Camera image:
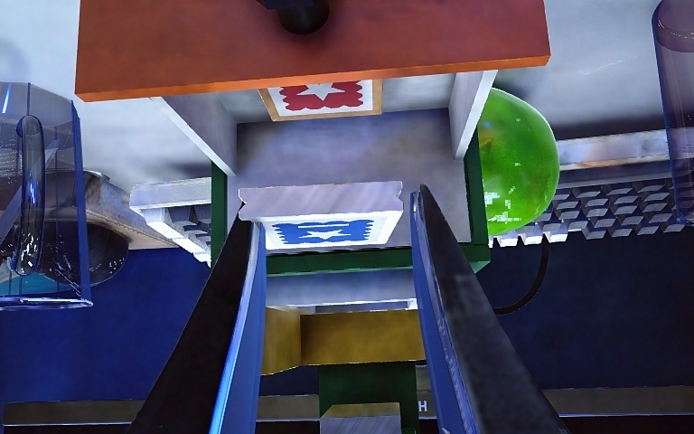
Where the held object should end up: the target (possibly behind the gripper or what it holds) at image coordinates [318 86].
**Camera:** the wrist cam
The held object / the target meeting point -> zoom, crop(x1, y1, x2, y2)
crop(130, 0, 500, 370)
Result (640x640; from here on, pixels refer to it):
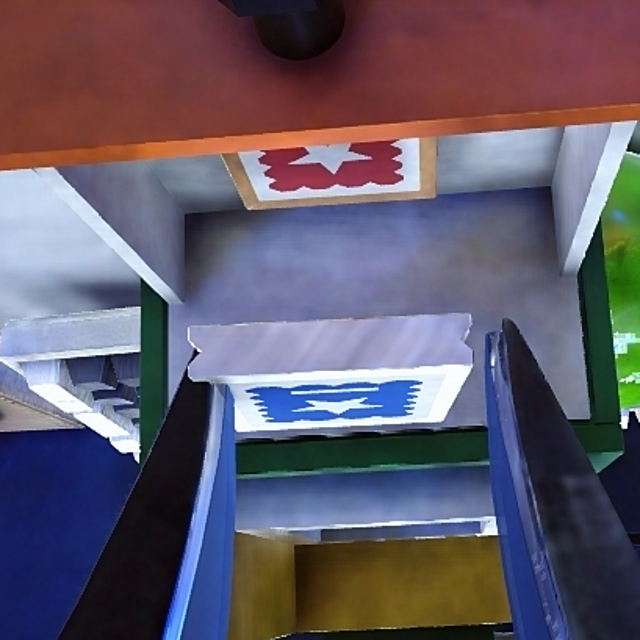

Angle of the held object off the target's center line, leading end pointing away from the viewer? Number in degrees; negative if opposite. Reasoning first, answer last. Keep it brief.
If it were straight, the held object would be seen about 76° from end-on
It's seen about 78° from end-on
Its rear end leans 78 - 76 = 2° away from the viewer, so its leading end points toward the viewer
So: -2

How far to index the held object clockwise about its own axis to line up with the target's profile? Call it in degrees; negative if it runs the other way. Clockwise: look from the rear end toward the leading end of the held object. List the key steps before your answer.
Across its leading end, its midline runs from (215, 364) to (453, 353)
Matched to the target, that would run from (216, 366) to (454, 351)
So it's rolled about 3° clockwise
So: -3

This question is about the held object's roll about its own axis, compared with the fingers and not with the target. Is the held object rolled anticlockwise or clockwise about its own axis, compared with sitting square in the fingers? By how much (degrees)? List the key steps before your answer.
Across its leading end, its midline runs from (215, 364) to (453, 353)
Square in the fingers, that would run from (215, 365) to (453, 352)
So it's rolled about 1° clockwise
So: clockwise, 1°

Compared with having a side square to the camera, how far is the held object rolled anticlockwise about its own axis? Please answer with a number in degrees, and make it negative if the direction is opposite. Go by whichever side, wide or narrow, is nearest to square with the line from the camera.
1

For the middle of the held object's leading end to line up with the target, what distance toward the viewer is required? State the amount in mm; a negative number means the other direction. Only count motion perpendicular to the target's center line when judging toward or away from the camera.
-4.8

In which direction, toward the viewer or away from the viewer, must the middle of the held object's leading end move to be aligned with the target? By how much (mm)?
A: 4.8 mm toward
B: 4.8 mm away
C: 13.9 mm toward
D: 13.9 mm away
B
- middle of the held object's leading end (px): (334, 358)
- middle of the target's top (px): (326, 149)
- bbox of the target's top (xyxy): [183, 65, 439, 210]
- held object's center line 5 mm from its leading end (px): (336, 396)
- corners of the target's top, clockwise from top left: (183, 82), (439, 65), (433, 199), (243, 210)
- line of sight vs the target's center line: 64°
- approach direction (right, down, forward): [-0.05, -0.98, 0.22]
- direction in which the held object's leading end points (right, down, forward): [-0.05, -0.98, 0.20]
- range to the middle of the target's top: 14.2 cm

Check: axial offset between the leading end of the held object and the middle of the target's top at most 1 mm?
no
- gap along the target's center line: 32.2 mm
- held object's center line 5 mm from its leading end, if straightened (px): (336, 396)
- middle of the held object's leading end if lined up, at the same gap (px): (334, 367)
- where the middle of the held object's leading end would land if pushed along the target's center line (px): (326, 133)
